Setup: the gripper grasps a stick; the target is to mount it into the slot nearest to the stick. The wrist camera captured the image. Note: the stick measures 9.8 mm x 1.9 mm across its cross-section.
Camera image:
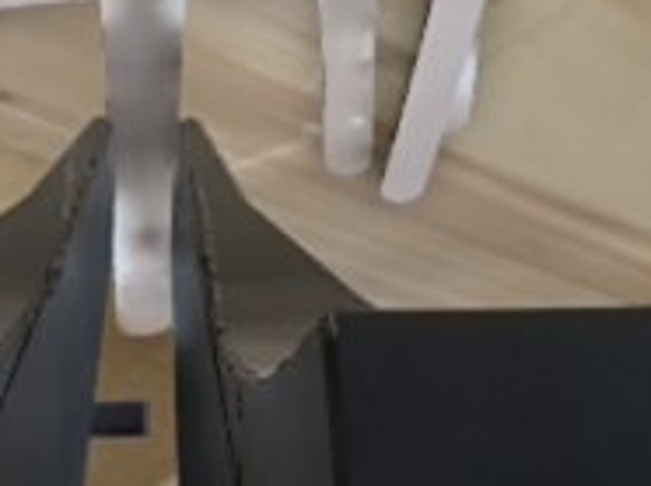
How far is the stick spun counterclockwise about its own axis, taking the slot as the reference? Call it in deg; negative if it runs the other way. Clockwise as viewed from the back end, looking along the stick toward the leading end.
6.0

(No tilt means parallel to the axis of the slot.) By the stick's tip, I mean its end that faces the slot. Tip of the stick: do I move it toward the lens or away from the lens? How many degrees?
Toward the lens, 7.7°

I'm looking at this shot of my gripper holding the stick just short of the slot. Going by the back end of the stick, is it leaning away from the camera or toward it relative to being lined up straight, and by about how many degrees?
Toward the camera, 7.7°

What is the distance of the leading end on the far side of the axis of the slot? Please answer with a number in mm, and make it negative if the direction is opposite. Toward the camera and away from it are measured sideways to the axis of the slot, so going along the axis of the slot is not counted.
7.7

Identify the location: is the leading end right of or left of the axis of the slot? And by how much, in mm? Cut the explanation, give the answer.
10.5 mm right

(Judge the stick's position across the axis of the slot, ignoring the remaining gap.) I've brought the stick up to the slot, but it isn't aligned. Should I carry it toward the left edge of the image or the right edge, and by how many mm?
The left edge, 10.5 mm

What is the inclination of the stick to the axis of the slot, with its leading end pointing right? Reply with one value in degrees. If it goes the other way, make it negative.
-3.2

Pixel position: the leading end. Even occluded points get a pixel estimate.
(144, 331)

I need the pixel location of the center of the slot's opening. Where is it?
(105, 419)

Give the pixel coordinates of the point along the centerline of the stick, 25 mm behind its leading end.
(143, 269)

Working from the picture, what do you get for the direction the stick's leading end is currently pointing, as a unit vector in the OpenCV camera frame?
[0.01, 0.63, 0.78]

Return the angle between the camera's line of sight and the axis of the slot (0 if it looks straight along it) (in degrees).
28.0

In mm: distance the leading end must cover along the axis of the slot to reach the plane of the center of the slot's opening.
17.5 mm

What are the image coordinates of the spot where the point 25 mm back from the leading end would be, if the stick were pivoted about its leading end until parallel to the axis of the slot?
(132, 254)

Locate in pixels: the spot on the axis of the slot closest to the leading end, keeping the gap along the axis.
(95, 376)

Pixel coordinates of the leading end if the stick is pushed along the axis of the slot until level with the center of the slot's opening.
(151, 376)
